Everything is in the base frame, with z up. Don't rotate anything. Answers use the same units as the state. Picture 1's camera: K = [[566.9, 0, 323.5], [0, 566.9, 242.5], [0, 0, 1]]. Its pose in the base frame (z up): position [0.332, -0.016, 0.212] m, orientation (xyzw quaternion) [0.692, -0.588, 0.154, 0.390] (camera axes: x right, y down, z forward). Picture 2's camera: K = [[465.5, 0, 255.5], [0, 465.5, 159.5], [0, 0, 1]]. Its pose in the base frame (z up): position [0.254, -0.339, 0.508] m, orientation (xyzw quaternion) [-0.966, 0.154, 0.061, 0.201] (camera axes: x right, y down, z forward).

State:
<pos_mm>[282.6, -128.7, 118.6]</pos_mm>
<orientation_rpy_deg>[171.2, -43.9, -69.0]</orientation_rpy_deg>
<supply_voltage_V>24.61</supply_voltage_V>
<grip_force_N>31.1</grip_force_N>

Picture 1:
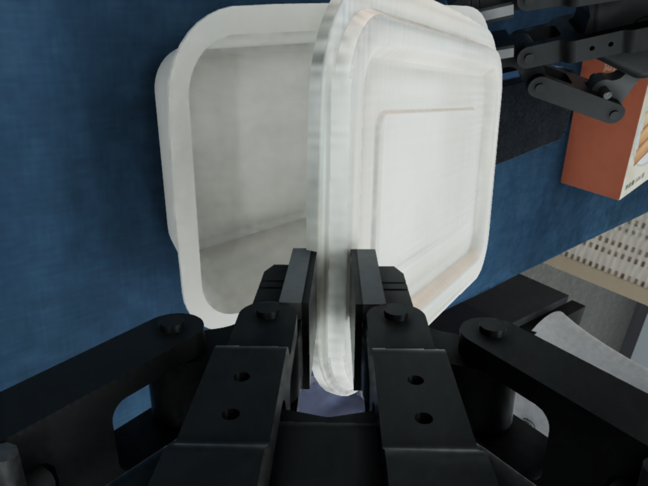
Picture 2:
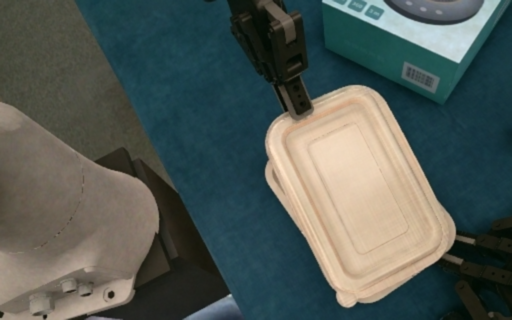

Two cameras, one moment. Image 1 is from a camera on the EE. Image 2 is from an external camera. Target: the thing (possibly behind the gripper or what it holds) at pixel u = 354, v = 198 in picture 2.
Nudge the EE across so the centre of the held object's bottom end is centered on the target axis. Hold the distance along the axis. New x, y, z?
[281.4, -128.1, 118.6]
